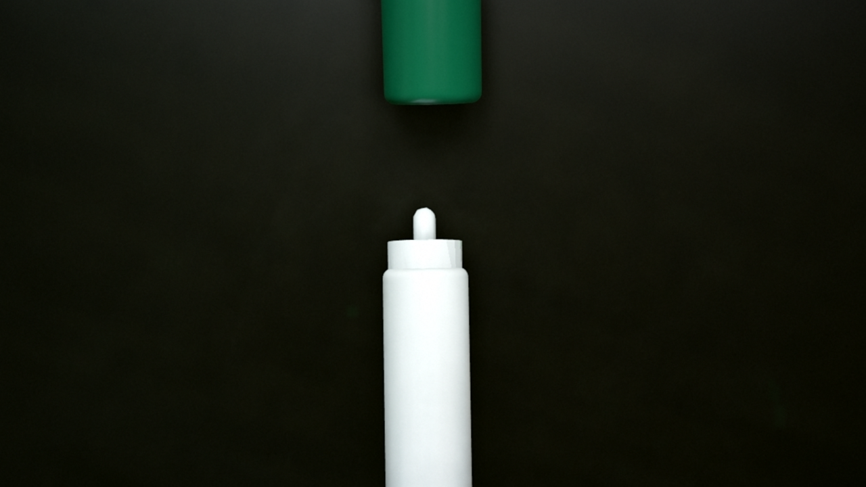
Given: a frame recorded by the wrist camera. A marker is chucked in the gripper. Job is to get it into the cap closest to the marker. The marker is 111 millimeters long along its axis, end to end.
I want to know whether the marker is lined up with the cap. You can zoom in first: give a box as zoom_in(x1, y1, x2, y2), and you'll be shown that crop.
zoom_in(230, 30, 670, 470)
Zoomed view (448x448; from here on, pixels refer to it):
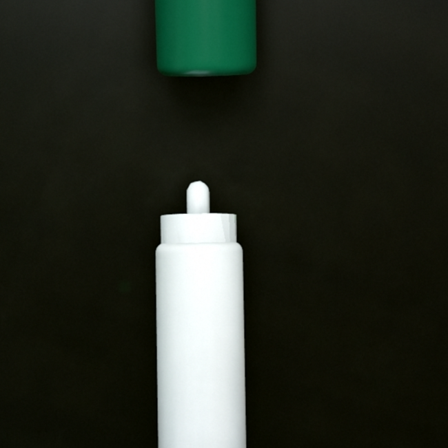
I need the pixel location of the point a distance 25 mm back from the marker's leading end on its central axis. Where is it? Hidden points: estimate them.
(199, 308)
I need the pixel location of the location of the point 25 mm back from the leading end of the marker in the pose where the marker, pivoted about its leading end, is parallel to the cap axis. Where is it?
(200, 303)
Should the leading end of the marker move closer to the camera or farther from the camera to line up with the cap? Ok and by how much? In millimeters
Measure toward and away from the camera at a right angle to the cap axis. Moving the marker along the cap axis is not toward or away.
Hard to tell from this view: probably between 12.0 mm closer and 10.0 mm farther. I'd look again from closer, or from another side.
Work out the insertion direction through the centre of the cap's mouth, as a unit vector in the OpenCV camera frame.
[-0.02, -0.98, -0.20]
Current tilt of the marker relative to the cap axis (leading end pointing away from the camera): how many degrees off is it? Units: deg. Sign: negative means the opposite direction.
14
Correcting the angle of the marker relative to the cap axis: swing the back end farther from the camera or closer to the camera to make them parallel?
farther
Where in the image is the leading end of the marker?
(197, 181)
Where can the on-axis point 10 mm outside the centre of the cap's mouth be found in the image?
(208, 126)
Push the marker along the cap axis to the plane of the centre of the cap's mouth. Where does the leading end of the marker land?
(195, 74)
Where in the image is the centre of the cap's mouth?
(206, 74)
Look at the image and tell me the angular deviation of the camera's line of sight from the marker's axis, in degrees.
85
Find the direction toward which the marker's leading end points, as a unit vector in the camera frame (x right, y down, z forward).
[-0.02, -1.00, 0.05]
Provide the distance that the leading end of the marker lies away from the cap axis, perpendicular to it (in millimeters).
2.3
